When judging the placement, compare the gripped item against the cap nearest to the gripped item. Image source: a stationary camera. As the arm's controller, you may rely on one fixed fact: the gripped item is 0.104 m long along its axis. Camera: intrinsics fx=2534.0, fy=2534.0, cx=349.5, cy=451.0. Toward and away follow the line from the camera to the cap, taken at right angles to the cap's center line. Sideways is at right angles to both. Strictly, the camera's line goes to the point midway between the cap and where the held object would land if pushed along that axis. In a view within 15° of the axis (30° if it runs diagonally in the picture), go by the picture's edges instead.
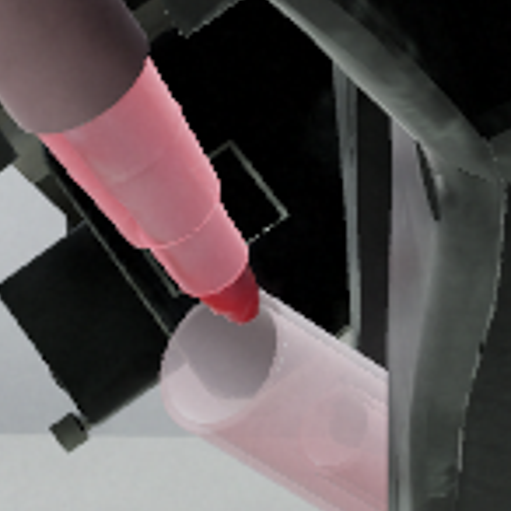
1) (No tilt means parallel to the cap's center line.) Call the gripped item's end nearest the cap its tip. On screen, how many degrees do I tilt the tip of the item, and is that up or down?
17°, up
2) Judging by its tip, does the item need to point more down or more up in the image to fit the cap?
up
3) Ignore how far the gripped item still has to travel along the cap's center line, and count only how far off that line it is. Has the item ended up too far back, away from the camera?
No
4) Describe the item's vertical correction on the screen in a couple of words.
Move it down
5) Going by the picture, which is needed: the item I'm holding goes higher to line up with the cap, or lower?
lower
